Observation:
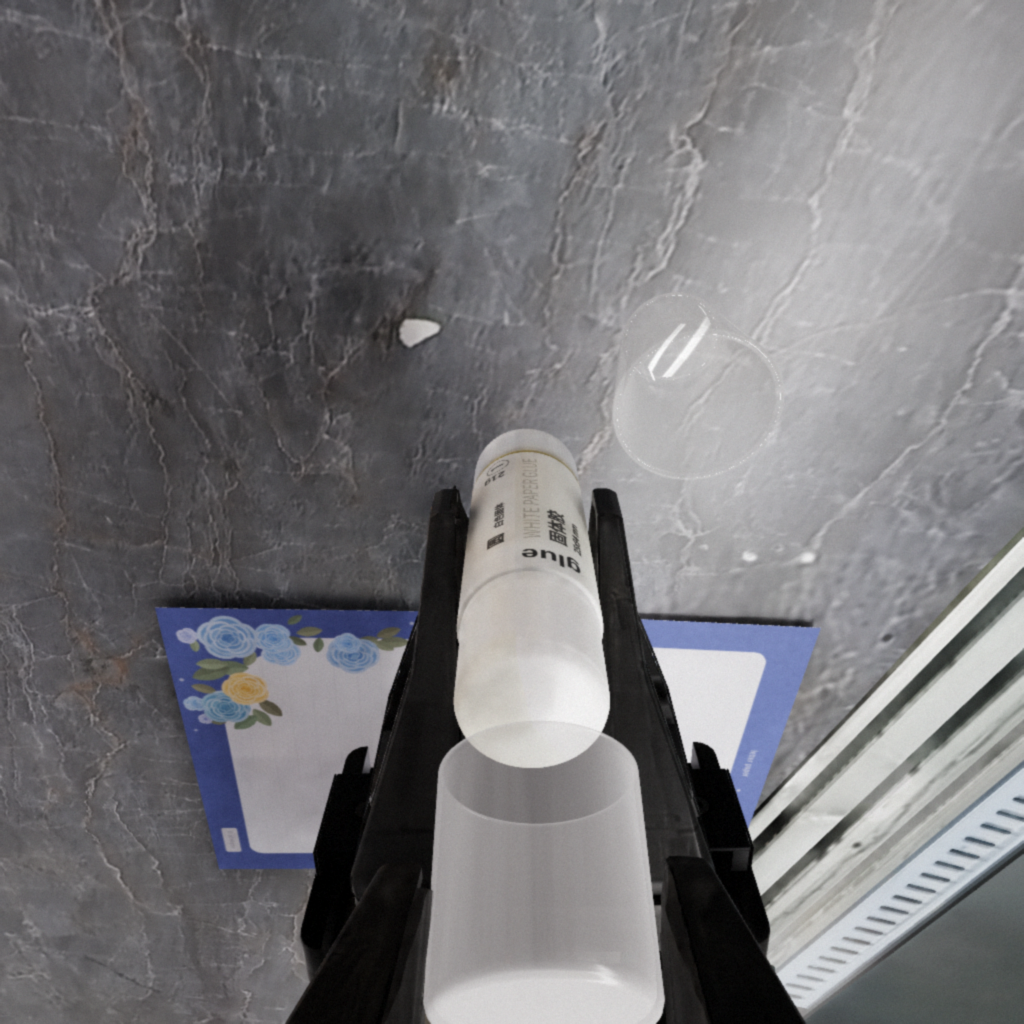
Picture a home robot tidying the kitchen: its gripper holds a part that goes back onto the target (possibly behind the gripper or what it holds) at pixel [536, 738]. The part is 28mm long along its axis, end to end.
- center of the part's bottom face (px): x=538, y=777
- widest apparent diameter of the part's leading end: 199 px
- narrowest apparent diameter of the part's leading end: 106 px
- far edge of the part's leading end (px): x=540, y=825
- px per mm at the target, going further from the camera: 4.5
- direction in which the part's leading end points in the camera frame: [0.00, -0.67, 0.74]
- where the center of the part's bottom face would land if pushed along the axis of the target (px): x=535, y=700
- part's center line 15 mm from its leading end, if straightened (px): x=542, y=887
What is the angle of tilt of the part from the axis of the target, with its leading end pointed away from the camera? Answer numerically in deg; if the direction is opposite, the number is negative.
-7
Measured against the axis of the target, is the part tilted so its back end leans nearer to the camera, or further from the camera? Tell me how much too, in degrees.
7 degrees further
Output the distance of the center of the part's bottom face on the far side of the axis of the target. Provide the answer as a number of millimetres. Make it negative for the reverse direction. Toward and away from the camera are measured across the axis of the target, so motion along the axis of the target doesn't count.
-8.1
